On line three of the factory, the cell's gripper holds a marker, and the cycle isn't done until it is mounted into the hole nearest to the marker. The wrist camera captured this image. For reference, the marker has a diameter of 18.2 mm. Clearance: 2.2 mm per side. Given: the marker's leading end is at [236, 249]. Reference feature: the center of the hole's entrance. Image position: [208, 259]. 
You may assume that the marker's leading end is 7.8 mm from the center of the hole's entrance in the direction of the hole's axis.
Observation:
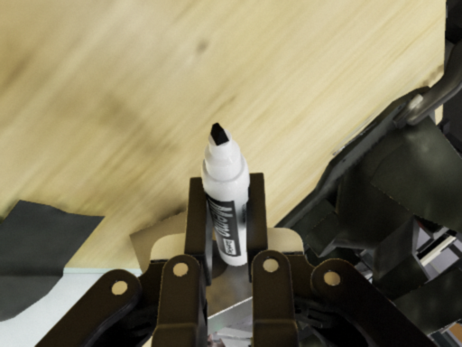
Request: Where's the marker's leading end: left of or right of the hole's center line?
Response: Right
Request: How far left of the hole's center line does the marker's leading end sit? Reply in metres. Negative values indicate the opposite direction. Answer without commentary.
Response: -0.0158
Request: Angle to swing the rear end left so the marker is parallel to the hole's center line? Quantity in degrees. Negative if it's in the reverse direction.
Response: -1
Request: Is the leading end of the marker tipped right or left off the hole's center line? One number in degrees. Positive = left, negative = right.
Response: -1
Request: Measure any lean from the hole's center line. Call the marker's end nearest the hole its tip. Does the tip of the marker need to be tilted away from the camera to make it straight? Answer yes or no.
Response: no
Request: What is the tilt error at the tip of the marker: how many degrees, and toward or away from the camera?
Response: 4° away from the camera
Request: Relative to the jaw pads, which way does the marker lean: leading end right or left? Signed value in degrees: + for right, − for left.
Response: 0
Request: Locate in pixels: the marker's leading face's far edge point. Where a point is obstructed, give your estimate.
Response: [233, 232]
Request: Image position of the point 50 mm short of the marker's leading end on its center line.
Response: [231, 213]
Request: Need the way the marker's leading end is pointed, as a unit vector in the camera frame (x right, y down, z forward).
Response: [0.06, 0.46, 0.88]
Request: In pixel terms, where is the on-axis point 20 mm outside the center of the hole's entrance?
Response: [204, 245]
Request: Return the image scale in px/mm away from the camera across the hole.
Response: 1.8
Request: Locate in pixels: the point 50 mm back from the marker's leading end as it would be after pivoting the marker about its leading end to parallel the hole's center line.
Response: [232, 206]
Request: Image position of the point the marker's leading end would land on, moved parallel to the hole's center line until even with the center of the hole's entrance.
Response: [237, 254]
